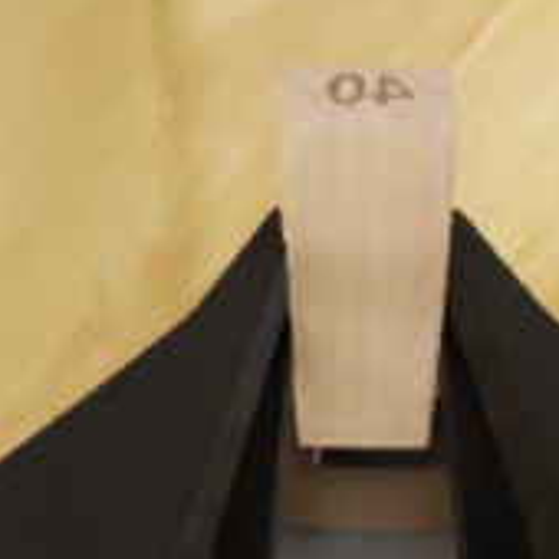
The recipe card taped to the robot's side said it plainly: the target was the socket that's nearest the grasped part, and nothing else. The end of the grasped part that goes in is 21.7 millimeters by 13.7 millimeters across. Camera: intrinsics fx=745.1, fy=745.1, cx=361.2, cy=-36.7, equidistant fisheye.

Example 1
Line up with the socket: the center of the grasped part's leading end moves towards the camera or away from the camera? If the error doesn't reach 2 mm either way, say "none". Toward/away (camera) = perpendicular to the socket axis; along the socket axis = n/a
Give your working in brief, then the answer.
Leading end at (364, 419), socket at (391, 430)
Gap along the axis ≈ 3.8 mm
Pushed straight in, it lands at (364, 433)
Its miss has a component of 3.9 px towards the camera
Scale that way ≈ 3.85 px/mm
Offset = 3.9 / 3.85 = 1.0 mm
=> none
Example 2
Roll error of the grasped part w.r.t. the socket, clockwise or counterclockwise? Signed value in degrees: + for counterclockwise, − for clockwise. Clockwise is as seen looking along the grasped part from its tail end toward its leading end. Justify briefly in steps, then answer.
Across its leading end, its midline runs from (302, 417) to (426, 419)
Matched to the socket, that would run from (302, 417) to (426, 419)
So it's rolled about 0°
=> 0
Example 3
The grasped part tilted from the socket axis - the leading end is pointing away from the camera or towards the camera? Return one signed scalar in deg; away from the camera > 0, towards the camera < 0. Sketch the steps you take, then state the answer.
Leading end at (364, 419)
50 mm back along its center line: (366, 195)
If it were straight, that would be at (365, 170)
The difference has a component of 22.2 px towards the camera
At about 3.24 px/mm, that's 22.2 / 3.24 = 6.9 mm
Its tail end leans asin(6.9 / 50) = 8° that way, so its leading end points away from the camera
=> +8
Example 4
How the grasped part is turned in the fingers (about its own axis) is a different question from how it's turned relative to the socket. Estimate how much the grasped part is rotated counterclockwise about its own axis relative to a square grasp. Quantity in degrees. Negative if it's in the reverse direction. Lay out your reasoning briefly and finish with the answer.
Across its leading end, its midline runs from (302, 417) to (426, 419)
Square in the fingers, that would run from (302, 418) to (426, 418)
So it's rolled about 1° clockwise
=> -1
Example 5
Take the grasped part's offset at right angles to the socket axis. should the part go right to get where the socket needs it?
yes
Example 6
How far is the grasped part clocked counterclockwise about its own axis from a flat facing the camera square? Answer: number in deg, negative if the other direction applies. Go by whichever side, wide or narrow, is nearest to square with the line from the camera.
0
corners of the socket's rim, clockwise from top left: (320, 395), (461, 396), (470, 465), (313, 465)
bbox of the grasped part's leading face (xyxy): [299, 389, 428, 449]
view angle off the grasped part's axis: 37°
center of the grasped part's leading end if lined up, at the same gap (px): (392, 416)
